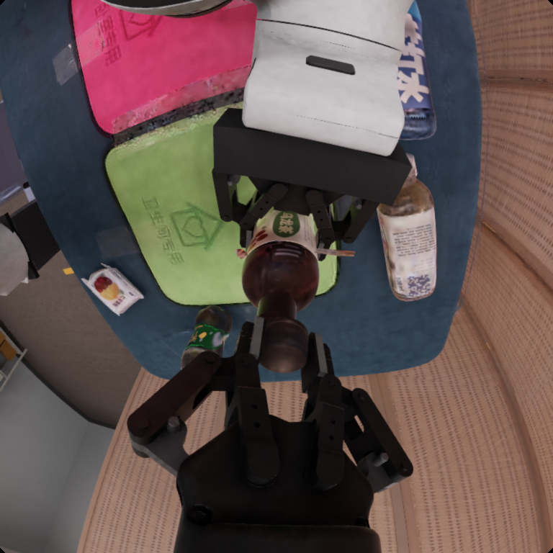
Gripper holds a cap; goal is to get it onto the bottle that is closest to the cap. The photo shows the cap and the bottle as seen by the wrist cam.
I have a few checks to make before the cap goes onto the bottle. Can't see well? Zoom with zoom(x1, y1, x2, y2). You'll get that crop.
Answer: zoom(260, 280, 360, 380)
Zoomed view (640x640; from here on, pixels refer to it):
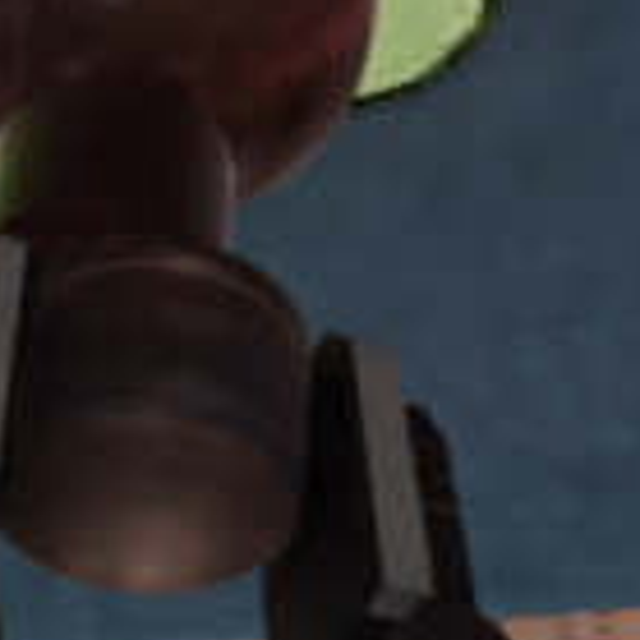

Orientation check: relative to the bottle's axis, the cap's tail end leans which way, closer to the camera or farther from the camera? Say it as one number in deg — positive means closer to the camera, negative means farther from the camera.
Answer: 0

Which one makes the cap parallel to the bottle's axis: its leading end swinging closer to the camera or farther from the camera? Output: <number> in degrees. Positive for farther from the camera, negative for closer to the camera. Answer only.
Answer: 0

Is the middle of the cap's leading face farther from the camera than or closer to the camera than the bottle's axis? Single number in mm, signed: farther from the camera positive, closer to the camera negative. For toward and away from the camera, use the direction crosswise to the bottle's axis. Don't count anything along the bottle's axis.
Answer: +2

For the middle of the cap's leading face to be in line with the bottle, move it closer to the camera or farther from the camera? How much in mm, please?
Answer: 2 mm closer
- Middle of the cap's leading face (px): (155, 340)
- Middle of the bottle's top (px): (99, 294)
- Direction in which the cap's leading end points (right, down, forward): [0.09, -0.60, 0.80]
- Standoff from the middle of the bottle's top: 4 mm
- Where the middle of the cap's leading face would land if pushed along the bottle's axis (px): (157, 314)
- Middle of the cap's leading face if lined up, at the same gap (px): (96, 319)
